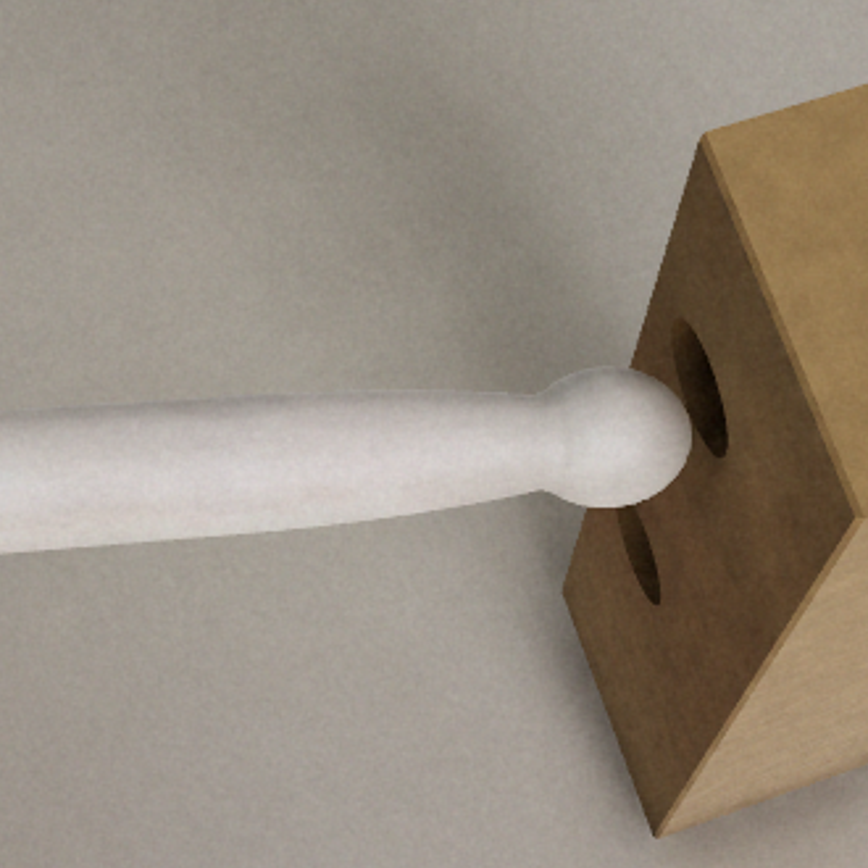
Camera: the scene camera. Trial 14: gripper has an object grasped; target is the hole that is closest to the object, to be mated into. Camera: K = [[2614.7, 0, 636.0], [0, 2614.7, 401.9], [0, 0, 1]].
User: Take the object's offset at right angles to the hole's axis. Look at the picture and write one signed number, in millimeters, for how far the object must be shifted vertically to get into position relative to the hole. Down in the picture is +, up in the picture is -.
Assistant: -4.1 mm
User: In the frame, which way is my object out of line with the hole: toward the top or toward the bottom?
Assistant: bottom
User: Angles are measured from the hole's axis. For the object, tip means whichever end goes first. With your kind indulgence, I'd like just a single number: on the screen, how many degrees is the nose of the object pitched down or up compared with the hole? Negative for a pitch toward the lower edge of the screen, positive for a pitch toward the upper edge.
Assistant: -13°
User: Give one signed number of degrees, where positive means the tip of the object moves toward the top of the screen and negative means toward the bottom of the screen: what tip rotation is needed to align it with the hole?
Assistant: 13
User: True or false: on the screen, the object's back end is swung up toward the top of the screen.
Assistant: True
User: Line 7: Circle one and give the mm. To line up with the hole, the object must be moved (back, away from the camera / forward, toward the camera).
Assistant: Forward, toward the camera, 3.4 mm
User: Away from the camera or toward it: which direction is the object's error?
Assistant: Away from the camera.
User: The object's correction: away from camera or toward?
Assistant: Toward the camera.
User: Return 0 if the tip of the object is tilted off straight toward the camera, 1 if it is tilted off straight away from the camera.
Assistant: 1
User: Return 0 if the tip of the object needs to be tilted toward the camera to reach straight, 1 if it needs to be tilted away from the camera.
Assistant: 0
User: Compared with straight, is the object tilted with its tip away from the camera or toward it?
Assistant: It's tilted with its tip away from the camera.
